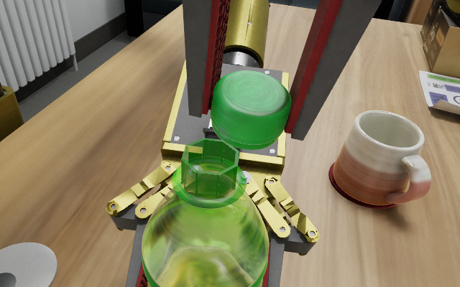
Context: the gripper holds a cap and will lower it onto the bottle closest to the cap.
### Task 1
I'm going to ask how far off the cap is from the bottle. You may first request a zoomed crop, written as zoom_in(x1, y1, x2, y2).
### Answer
zoom_in(140, 20, 370, 250)
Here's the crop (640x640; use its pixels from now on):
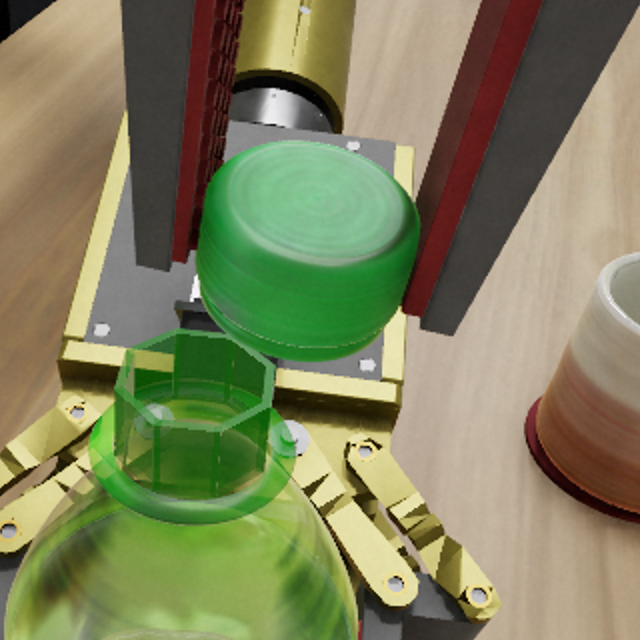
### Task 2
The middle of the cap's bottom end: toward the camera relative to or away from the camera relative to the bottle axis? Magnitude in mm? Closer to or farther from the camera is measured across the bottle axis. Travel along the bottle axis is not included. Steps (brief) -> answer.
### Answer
Bottom at (294, 291), bottle at (196, 377)
Gap along the axis ≈ 13.0 mm
Pushed straight on, it lands at (286, 361)
Its miss has a component of 23.5 px away from the camera
Scale that way ≈ 4.18 px/mm
Offset = 23.5 / 4.18 = 5.6 mm
So: away, 5.6 mm
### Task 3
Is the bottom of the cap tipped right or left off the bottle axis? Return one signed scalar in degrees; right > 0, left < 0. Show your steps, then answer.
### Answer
Bottom at (294, 291)
10 mm back along its center line: (307, 239)
If it were straight, that would be at (302, 231)
The difference has a component of 5.3 px right
At about 7.26 px/mm, that's 5.3 / 7.26 = 0.7 mm
Its rear end leans asin(0.7 / 10) = 4° that way, so its bottom points left
So: -4
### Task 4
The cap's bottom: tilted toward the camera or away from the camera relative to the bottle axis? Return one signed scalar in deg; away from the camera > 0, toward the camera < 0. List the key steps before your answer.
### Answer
If it were straight, the cap would be seen about 56° from end-on
It's seen about 47° from end-on
Its rear end leans 56 - 47 = 9° toward the camera, so its bottom points away from the camera
So: +9
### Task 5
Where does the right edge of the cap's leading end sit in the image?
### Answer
(390, 305)
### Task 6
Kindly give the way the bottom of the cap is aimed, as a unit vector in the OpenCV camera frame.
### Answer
[-0.14, 0.68, 0.72]
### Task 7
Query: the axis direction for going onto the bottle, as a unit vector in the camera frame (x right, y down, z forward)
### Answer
[-0.07, 0.79, 0.61]
